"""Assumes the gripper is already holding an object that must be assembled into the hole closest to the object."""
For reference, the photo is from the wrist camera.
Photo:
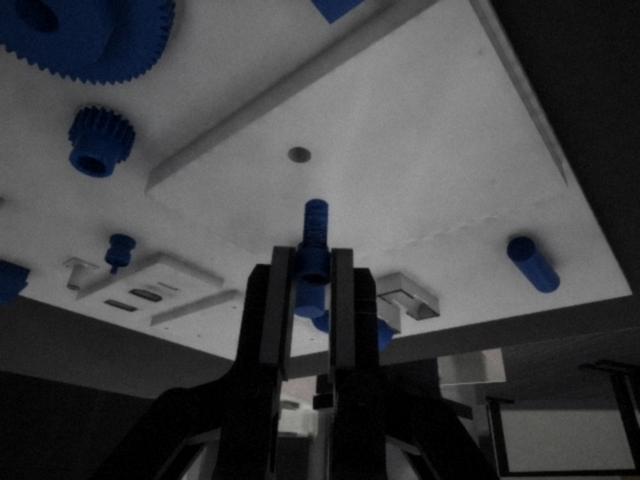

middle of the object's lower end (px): (316,204)
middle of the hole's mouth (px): (299,155)
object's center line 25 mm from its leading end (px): (312,268)
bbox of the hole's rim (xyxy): [287, 147, 311, 163]
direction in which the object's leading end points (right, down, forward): [0.05, -0.87, 0.50]
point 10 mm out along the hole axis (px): (297,175)
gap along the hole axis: 24 mm
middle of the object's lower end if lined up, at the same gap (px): (294,206)
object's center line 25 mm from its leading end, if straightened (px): (312,268)
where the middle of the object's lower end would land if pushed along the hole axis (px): (320,153)

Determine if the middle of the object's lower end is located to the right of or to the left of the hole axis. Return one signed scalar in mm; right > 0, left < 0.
+8

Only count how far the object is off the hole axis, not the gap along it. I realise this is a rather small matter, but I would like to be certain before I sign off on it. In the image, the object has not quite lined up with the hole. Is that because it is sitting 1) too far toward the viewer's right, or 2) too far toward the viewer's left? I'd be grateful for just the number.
1

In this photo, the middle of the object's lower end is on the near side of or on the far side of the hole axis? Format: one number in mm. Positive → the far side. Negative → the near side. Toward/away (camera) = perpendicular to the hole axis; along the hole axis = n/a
-2

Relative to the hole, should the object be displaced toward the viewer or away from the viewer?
Away from the viewer

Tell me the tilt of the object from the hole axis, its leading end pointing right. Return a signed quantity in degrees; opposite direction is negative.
+0.2
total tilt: 0.4 deg
